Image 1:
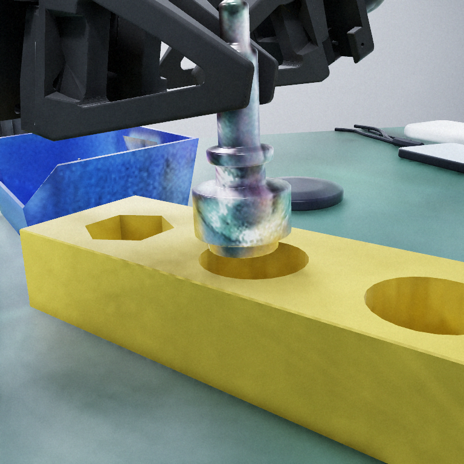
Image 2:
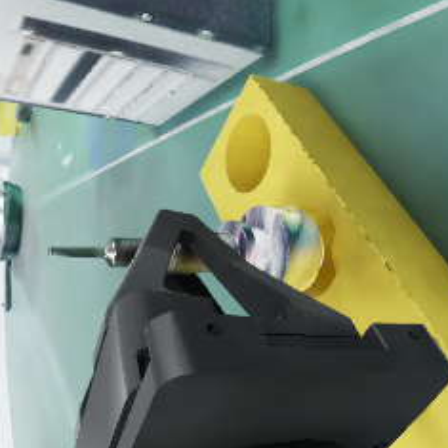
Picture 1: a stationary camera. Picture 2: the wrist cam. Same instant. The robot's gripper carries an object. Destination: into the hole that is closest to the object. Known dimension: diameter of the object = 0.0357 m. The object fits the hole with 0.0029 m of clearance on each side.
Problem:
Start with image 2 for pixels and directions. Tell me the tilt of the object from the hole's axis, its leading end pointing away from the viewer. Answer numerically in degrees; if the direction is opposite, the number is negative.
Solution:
1
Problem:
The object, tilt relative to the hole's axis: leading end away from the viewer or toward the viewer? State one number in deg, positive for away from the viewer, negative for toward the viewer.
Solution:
1
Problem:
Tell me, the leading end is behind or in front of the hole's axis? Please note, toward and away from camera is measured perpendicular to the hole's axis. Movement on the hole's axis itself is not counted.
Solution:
in front
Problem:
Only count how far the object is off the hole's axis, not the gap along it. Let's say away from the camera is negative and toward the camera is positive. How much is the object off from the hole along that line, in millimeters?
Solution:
+3.9 mm
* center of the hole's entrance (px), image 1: (253, 257)
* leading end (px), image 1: (243, 247)
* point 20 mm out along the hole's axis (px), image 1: (253, 207)
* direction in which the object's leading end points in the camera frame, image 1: [0.05, 0.95, 0.29]
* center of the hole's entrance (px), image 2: (305, 251)
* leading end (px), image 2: (303, 249)
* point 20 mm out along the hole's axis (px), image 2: (268, 251)
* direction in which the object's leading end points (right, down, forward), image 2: [0.72, 0.09, 0.69]
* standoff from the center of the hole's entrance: 5.0 mm
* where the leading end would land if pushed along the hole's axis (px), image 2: (311, 249)
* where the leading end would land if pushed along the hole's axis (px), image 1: (243, 259)
